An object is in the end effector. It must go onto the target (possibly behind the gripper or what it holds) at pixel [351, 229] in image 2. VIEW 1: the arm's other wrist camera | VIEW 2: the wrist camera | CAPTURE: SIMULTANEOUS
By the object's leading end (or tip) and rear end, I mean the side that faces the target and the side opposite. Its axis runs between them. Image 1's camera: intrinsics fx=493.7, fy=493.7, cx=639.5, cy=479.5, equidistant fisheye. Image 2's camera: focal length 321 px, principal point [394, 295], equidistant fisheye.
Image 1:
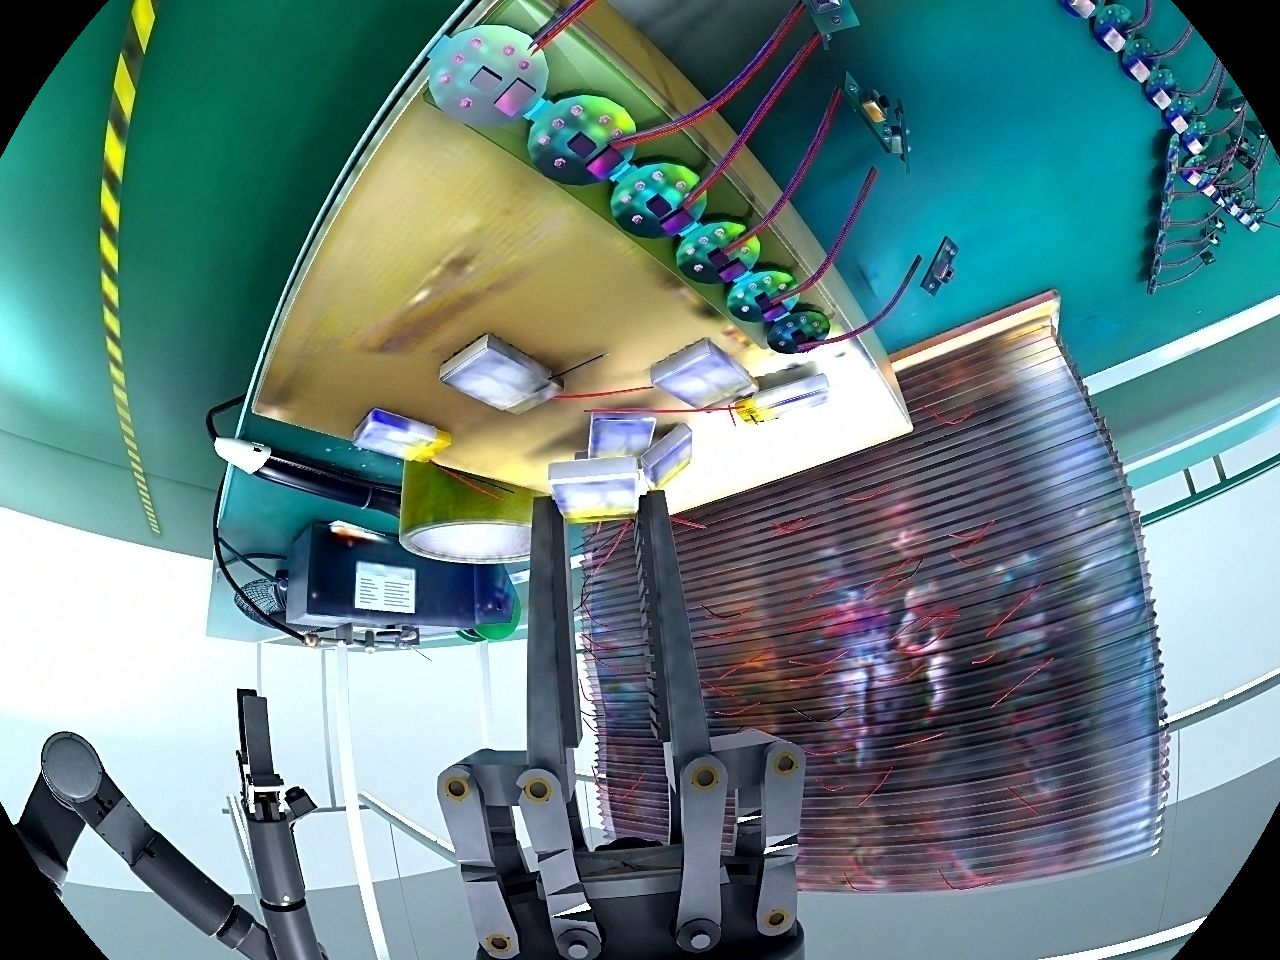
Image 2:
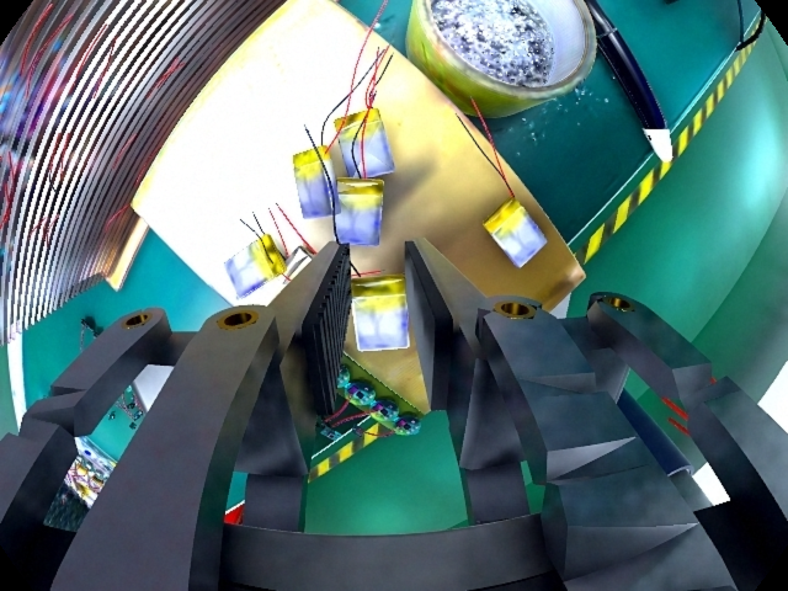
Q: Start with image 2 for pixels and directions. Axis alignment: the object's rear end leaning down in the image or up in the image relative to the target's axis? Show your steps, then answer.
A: Leading end at [344, 247]
10 mm back along its center line: [341, 256]
If it were straight, that would be at [340, 254]
The difference has a component of 1.8 px down in the image
At about 3.04 px/mm, that's 1.8 / 3.04 = 0.6 mm
Its rear end leans asin(0.6 / 10) = 3° that way, so its leading end points up in the image
Final answer: down
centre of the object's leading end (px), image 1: [639, 512]
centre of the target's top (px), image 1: [630, 413]
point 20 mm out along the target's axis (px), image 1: [636, 471]
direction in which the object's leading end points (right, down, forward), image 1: [-0.09, -0.91, 0.41]
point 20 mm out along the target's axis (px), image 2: [347, 238]
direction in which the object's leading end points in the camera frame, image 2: [-0.05, -0.42, 0.91]
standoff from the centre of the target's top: 33.5 mm
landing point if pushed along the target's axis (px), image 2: [352, 230]
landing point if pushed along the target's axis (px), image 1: [629, 412]
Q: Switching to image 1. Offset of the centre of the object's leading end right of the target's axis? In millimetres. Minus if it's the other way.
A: -0.3
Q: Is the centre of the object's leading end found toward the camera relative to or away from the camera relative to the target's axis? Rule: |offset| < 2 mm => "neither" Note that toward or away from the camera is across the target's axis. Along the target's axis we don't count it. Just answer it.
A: neither
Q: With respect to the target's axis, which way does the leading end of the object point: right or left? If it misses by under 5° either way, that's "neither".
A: neither
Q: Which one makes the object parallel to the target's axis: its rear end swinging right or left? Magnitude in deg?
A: 0°
